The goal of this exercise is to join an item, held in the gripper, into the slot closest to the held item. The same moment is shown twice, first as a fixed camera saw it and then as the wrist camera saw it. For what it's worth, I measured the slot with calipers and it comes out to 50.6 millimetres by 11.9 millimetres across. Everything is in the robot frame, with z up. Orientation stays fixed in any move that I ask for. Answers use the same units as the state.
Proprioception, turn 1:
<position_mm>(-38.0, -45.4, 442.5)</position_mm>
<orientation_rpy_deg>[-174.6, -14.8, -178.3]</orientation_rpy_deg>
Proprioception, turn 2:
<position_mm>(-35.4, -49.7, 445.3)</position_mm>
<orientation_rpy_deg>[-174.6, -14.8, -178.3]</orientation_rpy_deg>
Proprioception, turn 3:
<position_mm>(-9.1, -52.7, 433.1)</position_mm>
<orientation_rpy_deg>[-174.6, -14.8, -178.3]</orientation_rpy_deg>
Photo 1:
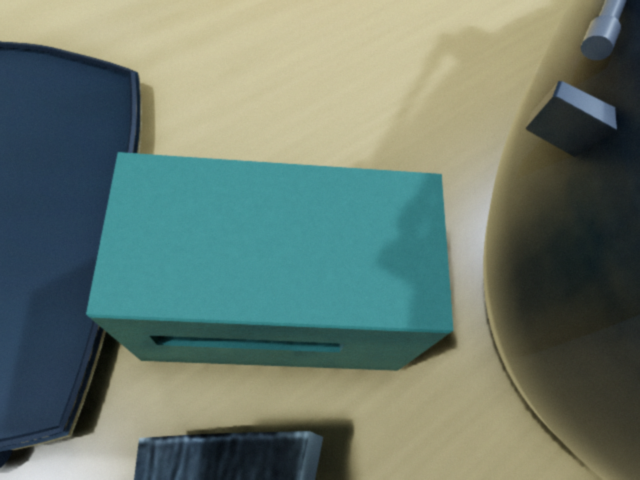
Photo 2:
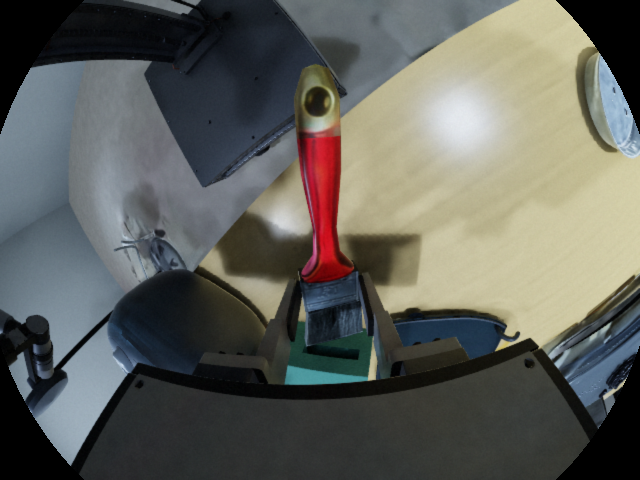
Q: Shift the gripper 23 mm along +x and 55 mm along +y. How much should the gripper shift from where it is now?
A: (23.0, 55.0, 0.0)
